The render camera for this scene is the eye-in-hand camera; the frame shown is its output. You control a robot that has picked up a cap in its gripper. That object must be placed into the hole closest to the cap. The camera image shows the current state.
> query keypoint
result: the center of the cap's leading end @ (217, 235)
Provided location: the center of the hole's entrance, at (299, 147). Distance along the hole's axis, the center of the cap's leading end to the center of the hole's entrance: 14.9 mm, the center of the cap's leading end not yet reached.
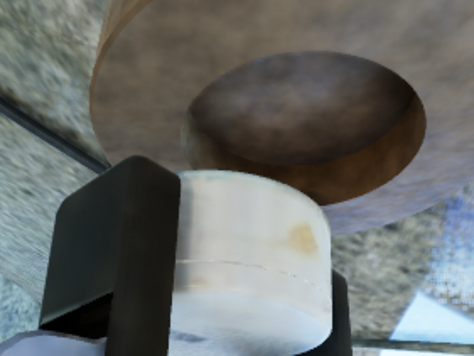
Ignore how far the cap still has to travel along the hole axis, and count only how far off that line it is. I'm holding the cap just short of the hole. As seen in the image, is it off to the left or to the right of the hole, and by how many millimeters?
To the left, 14.8 mm
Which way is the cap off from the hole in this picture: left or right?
left
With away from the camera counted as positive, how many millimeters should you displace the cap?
-6.9 mm
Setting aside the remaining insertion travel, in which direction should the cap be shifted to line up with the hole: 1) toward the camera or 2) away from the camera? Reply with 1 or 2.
1
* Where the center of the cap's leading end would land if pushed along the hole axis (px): (221, 168)
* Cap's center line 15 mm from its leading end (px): (213, 312)
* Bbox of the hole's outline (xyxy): [181, 50, 426, 208]
